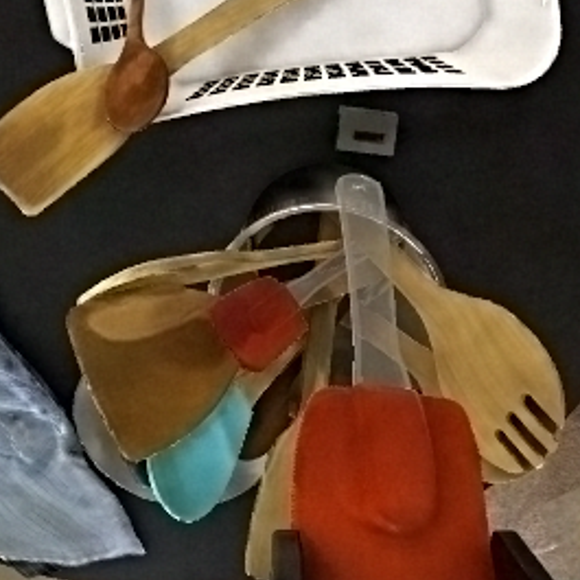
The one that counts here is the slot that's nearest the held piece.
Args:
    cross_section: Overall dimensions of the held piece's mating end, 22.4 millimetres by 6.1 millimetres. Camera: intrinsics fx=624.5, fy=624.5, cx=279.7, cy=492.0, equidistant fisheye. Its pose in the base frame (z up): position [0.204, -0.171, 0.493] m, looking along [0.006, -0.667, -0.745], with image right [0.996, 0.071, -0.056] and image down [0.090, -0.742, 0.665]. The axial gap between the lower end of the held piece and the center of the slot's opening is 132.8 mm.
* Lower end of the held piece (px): [356, 177]
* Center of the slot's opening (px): [369, 137]
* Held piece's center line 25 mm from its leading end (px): [360, 197]
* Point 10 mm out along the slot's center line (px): [370, 139]
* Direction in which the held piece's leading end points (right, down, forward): [0.04, -0.80, 0.59]
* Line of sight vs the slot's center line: 10 deg
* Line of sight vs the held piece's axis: 25 deg
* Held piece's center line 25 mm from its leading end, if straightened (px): [359, 188]
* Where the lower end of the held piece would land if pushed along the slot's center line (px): [346, 138]
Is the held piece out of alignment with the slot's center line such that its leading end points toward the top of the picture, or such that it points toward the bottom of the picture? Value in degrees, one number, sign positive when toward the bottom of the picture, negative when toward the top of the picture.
-12
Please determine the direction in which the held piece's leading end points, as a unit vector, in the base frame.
[-0.03, 0.20, -0.98]
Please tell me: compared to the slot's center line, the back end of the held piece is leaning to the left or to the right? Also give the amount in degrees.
1 deg right
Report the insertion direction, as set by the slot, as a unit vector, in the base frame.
[0.00, 0.00, -1.00]
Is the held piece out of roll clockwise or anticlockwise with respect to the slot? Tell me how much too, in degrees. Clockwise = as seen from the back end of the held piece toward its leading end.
0 deg
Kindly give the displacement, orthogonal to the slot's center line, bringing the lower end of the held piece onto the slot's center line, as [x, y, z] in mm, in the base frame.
[16.1, 2.7, 0.0]
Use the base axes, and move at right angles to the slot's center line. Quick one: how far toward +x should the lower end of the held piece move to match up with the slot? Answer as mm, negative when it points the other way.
16.1
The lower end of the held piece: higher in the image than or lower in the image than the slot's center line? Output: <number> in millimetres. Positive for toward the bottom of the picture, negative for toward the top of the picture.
1.6
